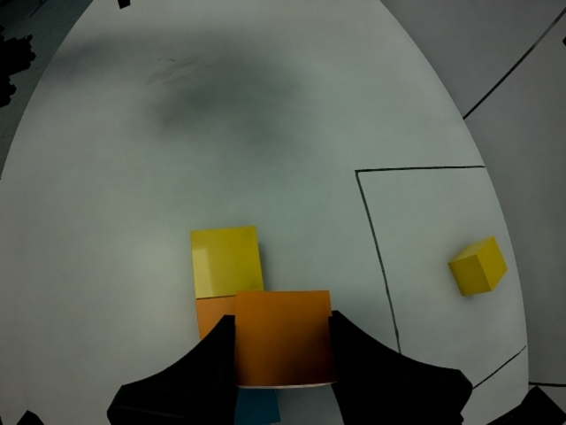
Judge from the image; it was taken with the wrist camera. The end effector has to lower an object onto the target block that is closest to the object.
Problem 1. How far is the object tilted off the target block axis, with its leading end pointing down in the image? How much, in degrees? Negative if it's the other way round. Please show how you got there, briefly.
Leading end at [279, 352]
30 mm back along its center line: [283, 341]
If it were straight, that would be at [292, 363]
The difference has a component of 21.5 px up in the image
At about 2.22 px/mm, that's 21.5 / 2.22 = 9.7 mm
Its back end leans asin(9.7 / 30) = 19° that way, so its leading end points down in the image
=> +19
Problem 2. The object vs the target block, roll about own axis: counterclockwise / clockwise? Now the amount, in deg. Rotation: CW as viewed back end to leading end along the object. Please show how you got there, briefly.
Across its leading end, its midline runs from [241, 352] to [316, 350]
Matched to the target block, that would run from [242, 357] to [315, 345]
So it's rolled about 9° clockwise
=> Clockwise, 9°
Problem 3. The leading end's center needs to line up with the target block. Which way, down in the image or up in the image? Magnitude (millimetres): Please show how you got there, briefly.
Leading end at [279, 352], target block at [234, 331]
Gap along the axis ≈ 10.1 mm
Pushed straight on, it lands at [276, 349]
Its miss has a component of 18.0 px down in the image
Scale that way ≈ 1.7 px/mm
Offset = 18.0 / 1.7 = 10.6 mm
=> Up, 10.6 mm
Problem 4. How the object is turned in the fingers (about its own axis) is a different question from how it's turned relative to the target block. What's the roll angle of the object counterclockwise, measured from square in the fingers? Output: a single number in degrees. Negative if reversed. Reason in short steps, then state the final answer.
Across its leading end, its midline runs from [241, 352] to [316, 350]
Square in the fingers, that would run from [241, 352] to [316, 350]
So it's rolled about 0°
=> 0
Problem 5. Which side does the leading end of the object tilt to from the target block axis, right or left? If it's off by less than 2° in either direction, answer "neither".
Right
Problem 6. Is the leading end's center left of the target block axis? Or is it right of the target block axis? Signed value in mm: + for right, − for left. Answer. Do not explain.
+23.5
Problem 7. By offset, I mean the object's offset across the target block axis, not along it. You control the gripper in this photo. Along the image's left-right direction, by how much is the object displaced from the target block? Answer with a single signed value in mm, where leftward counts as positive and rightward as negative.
-23.5 mm
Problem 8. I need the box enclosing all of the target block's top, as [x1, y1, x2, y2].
[194, 291, 275, 369]
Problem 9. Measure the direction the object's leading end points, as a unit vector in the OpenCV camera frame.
[-0.07, 0.64, 0.77]
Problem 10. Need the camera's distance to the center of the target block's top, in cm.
15.3 cm
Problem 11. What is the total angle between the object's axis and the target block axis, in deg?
20°
